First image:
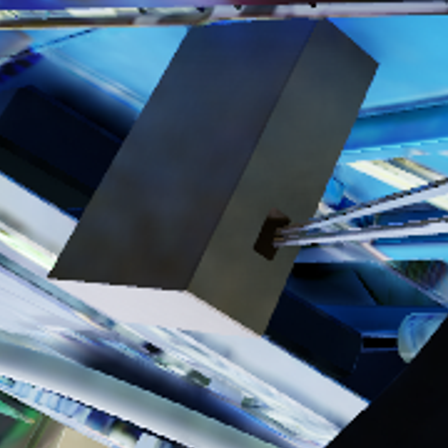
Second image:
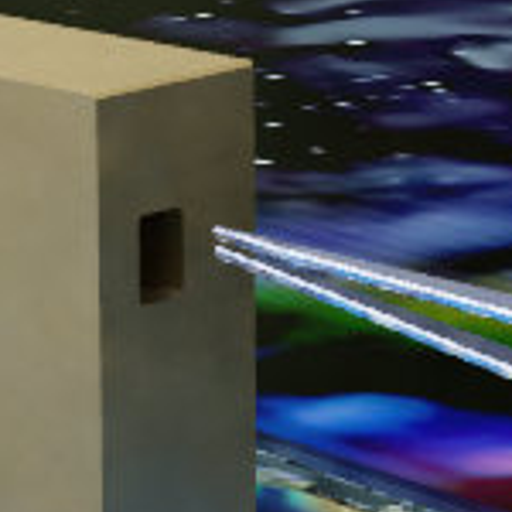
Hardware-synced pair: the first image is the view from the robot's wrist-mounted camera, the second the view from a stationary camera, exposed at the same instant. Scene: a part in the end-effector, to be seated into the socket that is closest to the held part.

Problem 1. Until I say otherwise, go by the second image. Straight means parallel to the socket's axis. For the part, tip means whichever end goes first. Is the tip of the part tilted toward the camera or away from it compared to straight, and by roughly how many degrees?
Toward the camera, 7°
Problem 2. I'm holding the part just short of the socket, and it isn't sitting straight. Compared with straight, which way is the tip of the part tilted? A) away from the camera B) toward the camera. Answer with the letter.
B
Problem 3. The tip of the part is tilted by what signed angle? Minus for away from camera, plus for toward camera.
+7°
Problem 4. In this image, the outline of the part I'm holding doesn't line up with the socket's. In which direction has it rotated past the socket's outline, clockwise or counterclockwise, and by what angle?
Counterclockwise, 9°.
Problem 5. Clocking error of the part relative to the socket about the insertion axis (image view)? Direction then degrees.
CCW 9 deg
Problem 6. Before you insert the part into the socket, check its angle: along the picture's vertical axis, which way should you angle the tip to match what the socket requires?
Down
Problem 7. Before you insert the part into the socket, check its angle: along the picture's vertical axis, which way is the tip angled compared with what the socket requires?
Up
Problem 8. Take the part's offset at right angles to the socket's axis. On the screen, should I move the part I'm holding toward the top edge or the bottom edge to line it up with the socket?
bottom
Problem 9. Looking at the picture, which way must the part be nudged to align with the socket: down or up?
Down
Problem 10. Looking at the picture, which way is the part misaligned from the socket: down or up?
Up
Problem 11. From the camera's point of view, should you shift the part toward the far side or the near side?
The near side
